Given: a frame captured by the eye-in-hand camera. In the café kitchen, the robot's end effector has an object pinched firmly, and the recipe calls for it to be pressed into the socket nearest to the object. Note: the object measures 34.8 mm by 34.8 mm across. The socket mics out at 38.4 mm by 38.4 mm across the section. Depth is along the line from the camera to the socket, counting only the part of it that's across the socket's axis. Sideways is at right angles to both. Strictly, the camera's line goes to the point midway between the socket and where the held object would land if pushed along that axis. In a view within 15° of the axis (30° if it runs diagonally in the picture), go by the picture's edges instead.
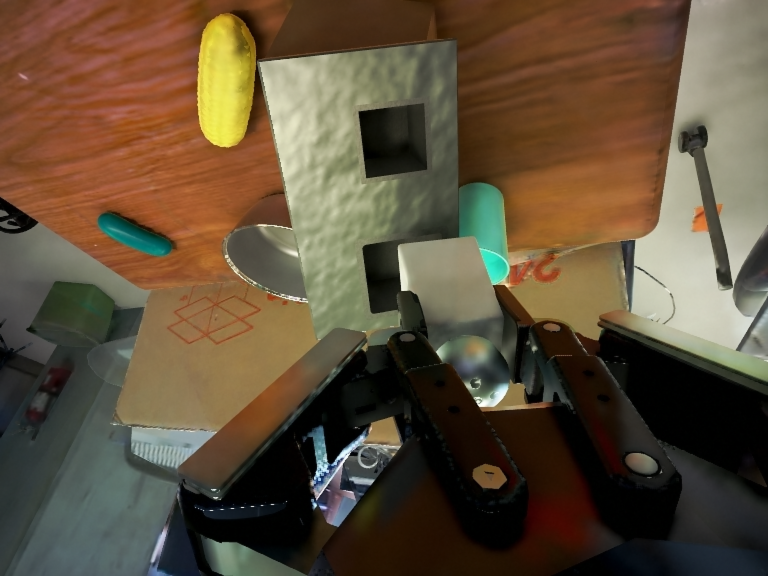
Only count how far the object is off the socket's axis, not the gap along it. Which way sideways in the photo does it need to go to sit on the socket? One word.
left
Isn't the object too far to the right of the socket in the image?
Yes
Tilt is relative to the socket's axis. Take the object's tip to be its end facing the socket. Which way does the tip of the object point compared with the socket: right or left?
Right
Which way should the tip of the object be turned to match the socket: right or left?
Left
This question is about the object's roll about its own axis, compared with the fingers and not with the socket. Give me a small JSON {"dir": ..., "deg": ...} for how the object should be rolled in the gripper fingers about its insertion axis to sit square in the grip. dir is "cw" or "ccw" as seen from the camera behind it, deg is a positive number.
{"dir": "cw", "deg": 3}
